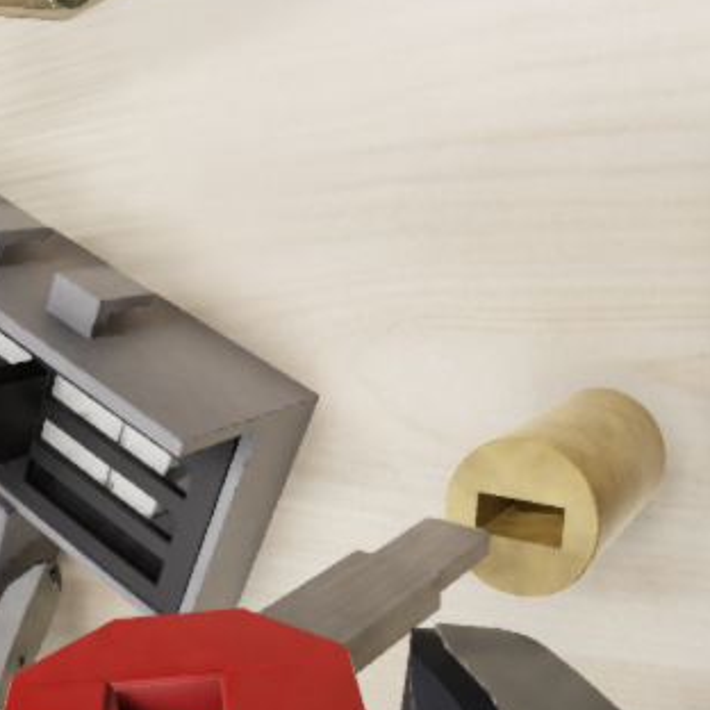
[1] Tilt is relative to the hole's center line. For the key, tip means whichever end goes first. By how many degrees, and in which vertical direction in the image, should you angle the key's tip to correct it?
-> 6° down

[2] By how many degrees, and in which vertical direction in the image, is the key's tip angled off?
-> 6° up

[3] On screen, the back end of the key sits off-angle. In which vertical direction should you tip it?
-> Up

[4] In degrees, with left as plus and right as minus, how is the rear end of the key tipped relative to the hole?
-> +7°

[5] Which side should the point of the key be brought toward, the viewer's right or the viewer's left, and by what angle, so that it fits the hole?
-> The viewer's left, 7°

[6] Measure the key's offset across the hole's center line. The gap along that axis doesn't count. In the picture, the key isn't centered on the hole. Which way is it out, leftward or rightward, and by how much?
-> Leftward, 2.8 mm

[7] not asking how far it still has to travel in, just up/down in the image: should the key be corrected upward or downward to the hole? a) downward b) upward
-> a

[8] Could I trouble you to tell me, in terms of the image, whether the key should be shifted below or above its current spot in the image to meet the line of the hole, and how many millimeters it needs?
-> Below, 3.1 mm

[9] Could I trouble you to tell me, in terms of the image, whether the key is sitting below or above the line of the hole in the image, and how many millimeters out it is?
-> Above, 3.1 mm
